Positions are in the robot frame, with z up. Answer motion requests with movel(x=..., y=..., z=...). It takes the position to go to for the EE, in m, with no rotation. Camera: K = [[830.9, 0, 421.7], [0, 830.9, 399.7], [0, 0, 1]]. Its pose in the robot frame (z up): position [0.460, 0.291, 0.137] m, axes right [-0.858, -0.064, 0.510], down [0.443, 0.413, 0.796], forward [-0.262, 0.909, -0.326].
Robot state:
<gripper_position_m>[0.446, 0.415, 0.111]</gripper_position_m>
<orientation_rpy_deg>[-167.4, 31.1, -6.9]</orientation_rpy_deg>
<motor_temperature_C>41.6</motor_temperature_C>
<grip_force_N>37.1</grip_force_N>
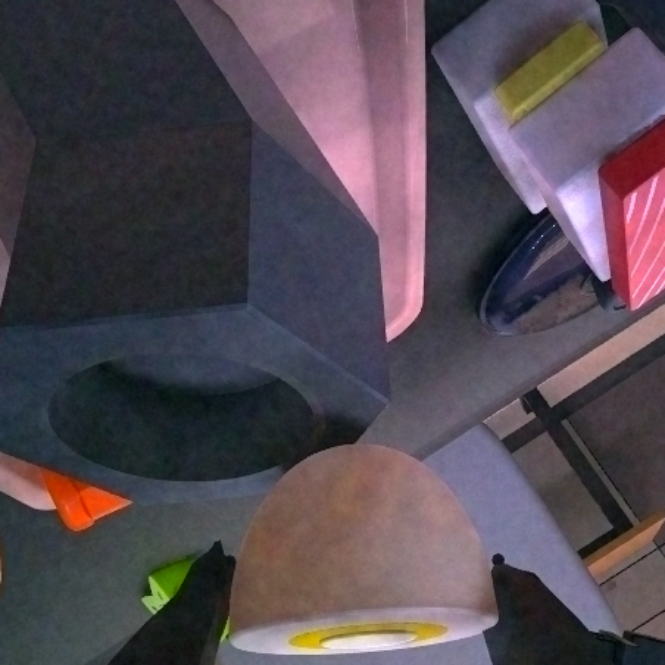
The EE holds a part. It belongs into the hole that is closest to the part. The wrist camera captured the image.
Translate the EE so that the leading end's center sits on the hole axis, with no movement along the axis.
movel(x=0.469, y=0.410, z=0.099)
